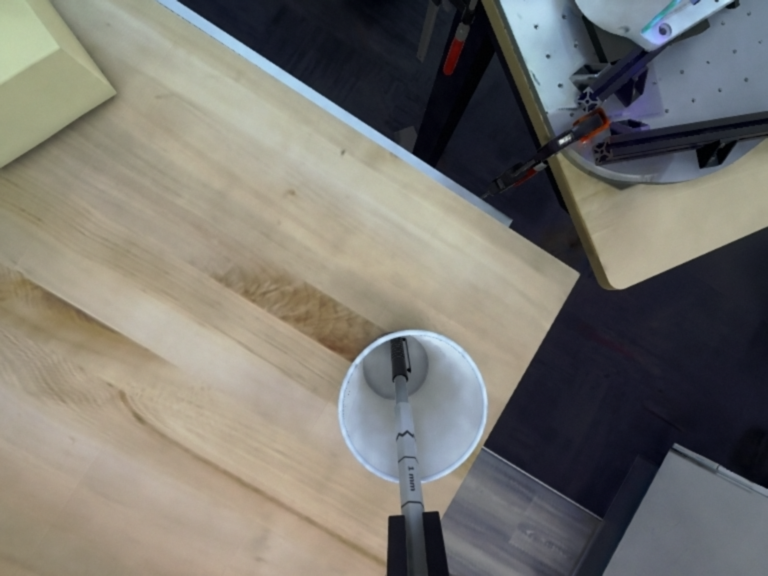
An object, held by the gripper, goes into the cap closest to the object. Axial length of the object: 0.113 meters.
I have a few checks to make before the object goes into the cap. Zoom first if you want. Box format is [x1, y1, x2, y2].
[350, 340, 450, 440]
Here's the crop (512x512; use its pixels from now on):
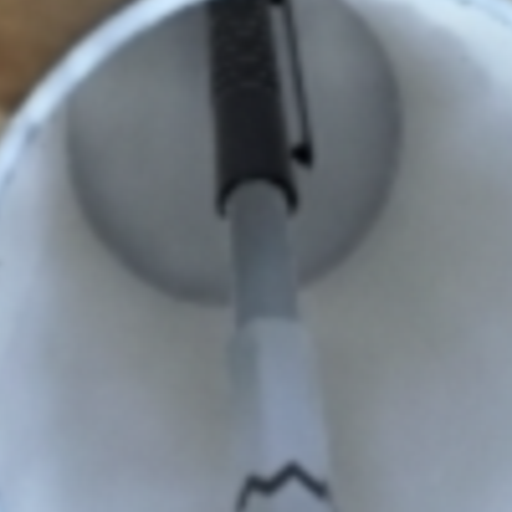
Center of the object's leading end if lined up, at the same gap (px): (258, 217)
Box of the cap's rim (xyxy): [223, 179, 291, 227]
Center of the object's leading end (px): (256, 204)
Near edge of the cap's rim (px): (255, 179)
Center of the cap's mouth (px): (257, 204)
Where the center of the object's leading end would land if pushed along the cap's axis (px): (254, 190)

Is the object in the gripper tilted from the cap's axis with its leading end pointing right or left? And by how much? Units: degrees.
0 deg
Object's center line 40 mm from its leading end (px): (278, 434)
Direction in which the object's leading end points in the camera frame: [-0.02, -0.40, 0.91]

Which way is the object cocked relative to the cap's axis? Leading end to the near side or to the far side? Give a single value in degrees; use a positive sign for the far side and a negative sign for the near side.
7

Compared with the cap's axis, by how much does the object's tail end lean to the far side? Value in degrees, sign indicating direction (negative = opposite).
-7
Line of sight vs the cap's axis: 49 deg
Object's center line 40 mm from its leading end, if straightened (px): (282, 459)
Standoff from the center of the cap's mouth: 2.6 mm
